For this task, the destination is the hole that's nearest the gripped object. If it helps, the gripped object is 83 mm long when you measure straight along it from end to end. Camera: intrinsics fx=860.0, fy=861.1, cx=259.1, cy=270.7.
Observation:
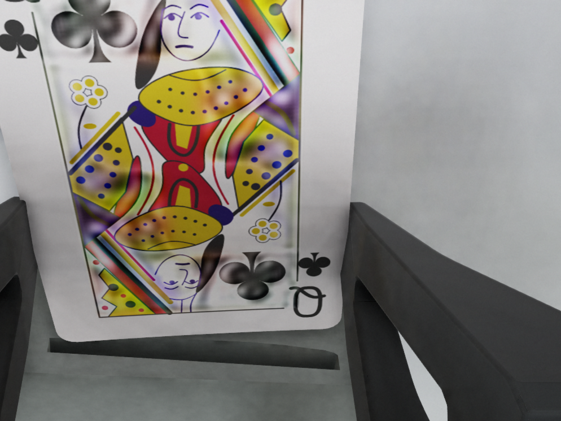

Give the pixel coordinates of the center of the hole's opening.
[196, 349]

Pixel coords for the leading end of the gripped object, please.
[200, 334]

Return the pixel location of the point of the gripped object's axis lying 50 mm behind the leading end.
[178, 121]

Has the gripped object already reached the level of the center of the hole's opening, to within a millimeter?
no

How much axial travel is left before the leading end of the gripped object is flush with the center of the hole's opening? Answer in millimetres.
11 mm

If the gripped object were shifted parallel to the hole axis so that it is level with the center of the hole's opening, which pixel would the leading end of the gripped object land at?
[196, 370]

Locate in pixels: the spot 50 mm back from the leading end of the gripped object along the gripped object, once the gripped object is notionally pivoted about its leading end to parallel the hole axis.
[225, 119]

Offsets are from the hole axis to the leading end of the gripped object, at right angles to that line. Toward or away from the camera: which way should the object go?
Away from the camera

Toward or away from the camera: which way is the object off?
Toward the camera

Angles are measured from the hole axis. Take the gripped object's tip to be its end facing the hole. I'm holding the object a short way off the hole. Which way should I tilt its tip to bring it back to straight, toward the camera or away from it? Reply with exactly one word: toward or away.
toward
